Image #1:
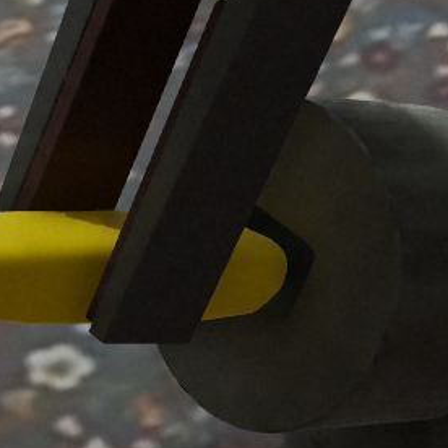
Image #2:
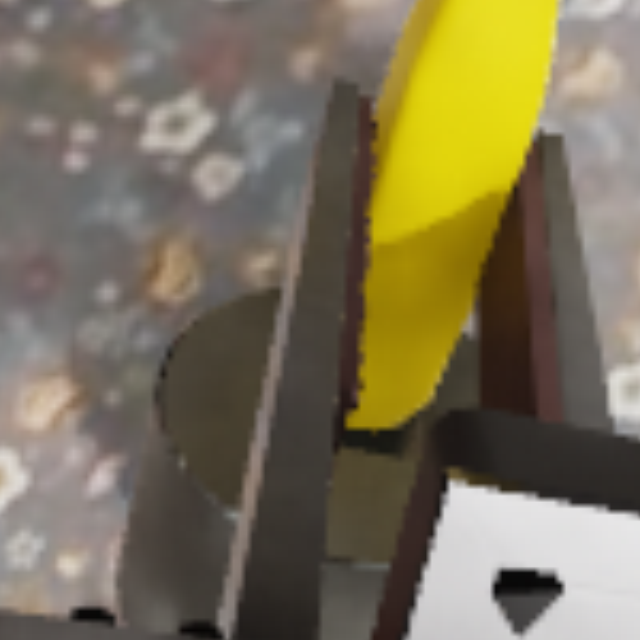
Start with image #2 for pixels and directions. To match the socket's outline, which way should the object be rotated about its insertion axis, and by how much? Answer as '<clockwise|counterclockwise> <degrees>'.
clockwise 9.8
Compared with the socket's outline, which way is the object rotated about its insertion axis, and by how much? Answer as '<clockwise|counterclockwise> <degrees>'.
counterclockwise 9.8
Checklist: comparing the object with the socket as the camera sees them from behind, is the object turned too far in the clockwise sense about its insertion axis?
No
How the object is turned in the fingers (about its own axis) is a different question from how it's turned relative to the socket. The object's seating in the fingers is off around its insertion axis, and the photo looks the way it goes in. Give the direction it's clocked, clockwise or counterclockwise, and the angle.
counterclockwise, 7.7°
